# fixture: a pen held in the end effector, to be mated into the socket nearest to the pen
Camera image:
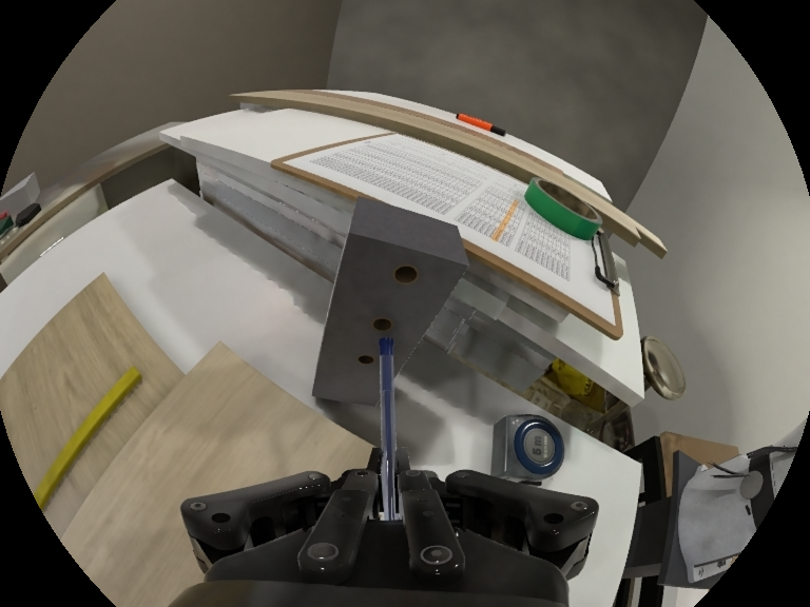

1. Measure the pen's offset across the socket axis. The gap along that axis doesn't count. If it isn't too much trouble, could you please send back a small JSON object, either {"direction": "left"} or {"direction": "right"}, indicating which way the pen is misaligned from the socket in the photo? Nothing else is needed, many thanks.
{"direction": "right"}

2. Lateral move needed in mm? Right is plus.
-2.4 mm

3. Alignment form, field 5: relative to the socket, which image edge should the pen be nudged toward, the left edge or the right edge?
Left edge

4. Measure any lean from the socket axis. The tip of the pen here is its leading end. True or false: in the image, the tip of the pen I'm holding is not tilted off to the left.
False

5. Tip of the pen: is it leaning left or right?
Left.

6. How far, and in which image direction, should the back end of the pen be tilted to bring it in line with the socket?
2° to the left

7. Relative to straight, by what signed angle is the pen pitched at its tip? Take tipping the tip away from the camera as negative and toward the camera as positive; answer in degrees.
+16°

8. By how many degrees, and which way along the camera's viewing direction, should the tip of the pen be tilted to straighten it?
16° away from the camera

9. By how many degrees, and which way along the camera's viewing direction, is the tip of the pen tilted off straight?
16° toward the camera

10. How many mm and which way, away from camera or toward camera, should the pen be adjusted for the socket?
7.1 mm toward the camera.
